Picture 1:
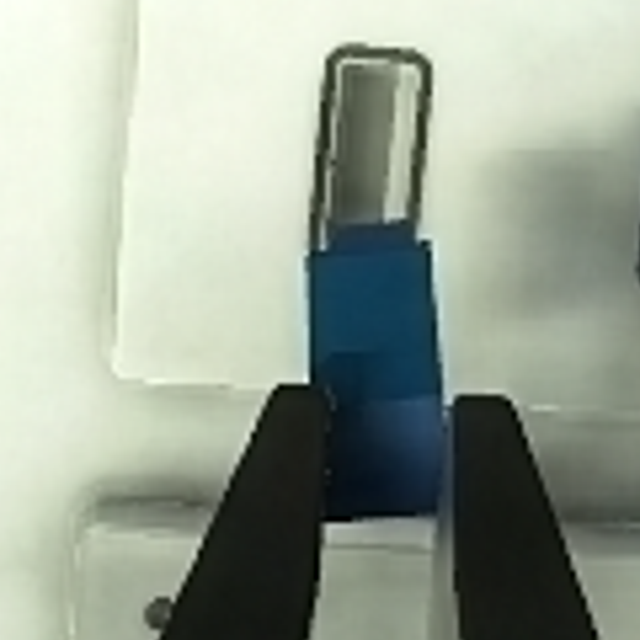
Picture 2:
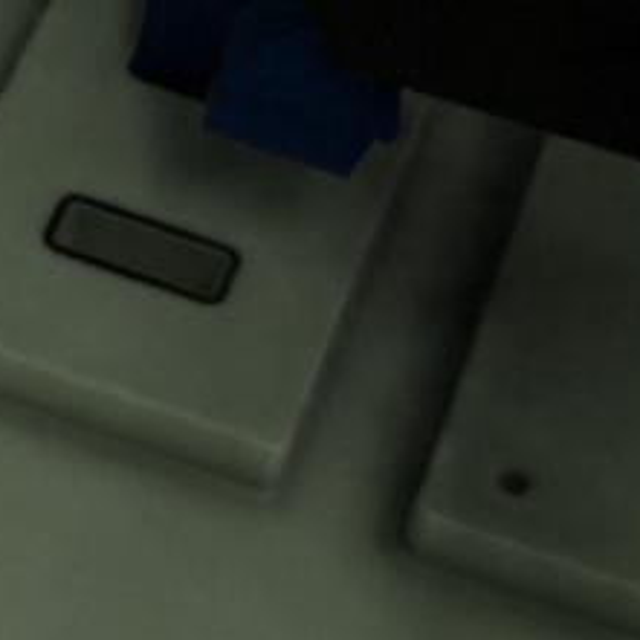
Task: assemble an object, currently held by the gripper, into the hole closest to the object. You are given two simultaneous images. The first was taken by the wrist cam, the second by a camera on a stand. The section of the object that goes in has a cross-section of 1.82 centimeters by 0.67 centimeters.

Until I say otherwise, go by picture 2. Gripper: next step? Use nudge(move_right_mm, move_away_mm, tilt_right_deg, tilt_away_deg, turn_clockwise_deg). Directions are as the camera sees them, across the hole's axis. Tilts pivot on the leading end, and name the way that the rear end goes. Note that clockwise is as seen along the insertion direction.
nudge(-11.8, 2.4, -12, 8, 12)
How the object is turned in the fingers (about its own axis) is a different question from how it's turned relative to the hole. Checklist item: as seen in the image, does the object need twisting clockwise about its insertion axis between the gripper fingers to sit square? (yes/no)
Yes
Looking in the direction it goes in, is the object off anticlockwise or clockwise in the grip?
anticlockwise
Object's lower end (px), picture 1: (381, 320)
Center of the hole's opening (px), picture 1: (370, 160)
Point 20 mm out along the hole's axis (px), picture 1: (399, 179)
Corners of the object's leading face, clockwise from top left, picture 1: (331, 226), (410, 218), (428, 410), (353, 416)
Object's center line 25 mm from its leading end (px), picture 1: (381, 456)
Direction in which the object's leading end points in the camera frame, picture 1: [0.07, -0.25, 0.96]
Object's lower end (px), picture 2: (277, 132)
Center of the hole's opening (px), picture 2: (142, 248)
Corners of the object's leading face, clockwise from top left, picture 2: (207, 85), (352, 135), (347, 179), (201, 129)
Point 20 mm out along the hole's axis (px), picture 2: (174, 124)
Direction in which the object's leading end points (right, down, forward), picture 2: [-0.33, 0.53, 0.78]
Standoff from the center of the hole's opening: 24.8 mm
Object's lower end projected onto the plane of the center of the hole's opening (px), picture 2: (233, 287)
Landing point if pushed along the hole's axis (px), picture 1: (347, 274)
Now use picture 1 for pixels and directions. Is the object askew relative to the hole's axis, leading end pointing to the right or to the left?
Right
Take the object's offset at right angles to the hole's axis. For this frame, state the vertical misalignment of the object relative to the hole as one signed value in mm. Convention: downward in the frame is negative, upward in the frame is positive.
-11.8 mm
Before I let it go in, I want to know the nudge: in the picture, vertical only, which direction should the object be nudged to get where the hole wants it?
Up
